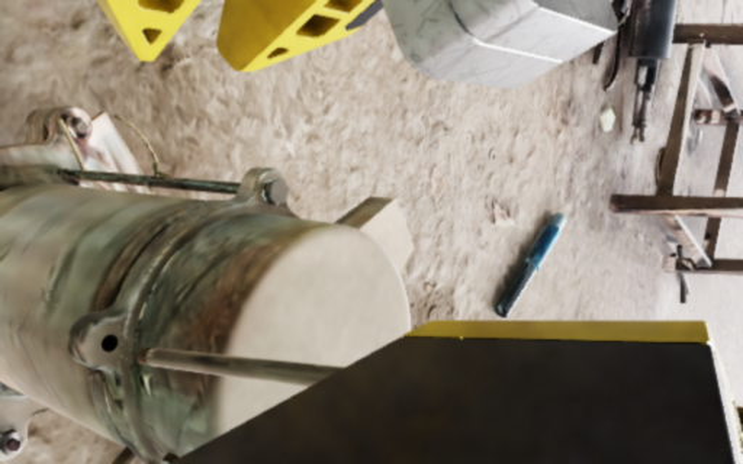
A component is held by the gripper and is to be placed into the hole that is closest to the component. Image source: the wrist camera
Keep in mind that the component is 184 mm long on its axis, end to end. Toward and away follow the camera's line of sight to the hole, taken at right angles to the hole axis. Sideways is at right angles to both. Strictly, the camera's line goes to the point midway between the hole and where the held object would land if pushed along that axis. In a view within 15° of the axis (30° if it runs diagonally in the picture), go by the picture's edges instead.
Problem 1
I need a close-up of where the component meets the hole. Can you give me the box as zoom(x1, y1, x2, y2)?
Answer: zoom(80, 260, 230, 410)
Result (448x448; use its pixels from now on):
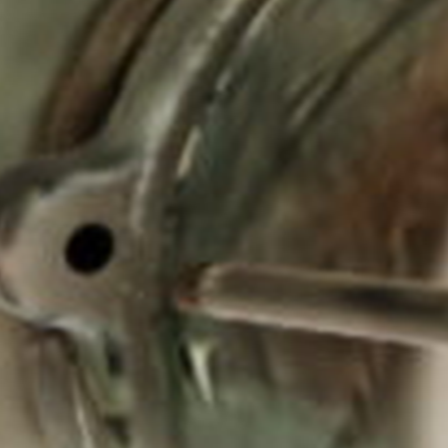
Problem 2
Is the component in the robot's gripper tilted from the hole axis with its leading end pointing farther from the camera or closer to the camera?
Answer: Farther
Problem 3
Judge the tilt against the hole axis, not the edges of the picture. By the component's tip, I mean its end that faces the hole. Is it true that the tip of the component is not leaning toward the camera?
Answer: Yes
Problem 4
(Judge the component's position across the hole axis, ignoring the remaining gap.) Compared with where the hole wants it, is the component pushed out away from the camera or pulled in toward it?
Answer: Pulled in
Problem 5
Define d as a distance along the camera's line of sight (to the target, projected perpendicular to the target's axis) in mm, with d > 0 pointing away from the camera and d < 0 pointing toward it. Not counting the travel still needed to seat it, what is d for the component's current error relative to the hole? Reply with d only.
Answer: -1.8
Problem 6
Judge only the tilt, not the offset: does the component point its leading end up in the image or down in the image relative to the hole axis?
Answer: Down
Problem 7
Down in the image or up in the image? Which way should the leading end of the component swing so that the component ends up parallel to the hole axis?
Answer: Up
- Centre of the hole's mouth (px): (89, 248)
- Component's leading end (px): (189, 285)
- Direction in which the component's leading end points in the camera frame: [-0.68, 0.07, 0.73]
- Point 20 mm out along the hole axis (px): (193, 285)
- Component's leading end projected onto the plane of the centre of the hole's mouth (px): (76, 244)
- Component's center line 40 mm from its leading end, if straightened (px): (439, 374)
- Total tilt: 12 degrees
